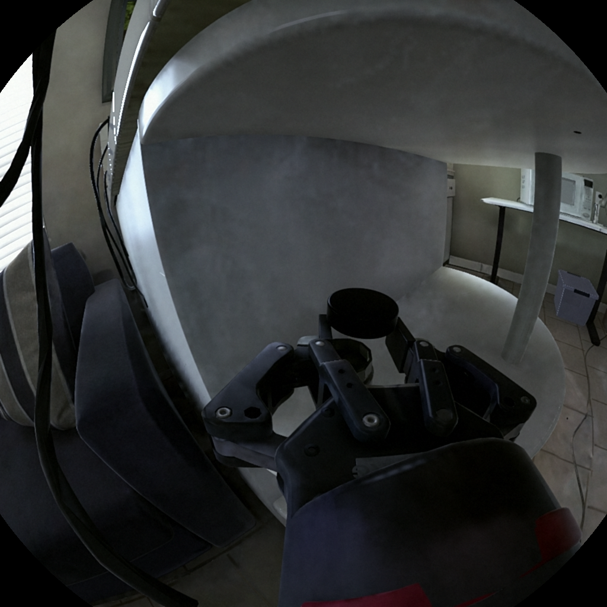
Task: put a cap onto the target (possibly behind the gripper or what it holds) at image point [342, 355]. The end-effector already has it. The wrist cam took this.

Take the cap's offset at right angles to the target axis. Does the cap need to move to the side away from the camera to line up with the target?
No

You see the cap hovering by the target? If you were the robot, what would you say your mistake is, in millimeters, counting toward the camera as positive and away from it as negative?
-13 mm

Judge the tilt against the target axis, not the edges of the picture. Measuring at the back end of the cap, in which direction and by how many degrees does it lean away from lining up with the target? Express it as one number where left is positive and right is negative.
-6°

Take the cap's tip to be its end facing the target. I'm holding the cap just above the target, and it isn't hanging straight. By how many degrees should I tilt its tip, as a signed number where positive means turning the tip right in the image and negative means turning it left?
6°

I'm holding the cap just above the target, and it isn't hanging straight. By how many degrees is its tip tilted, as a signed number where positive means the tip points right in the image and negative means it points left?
-6°

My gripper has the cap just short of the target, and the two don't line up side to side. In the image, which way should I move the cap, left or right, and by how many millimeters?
Left, 12 mm

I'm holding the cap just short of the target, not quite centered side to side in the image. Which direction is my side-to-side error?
Rightward.
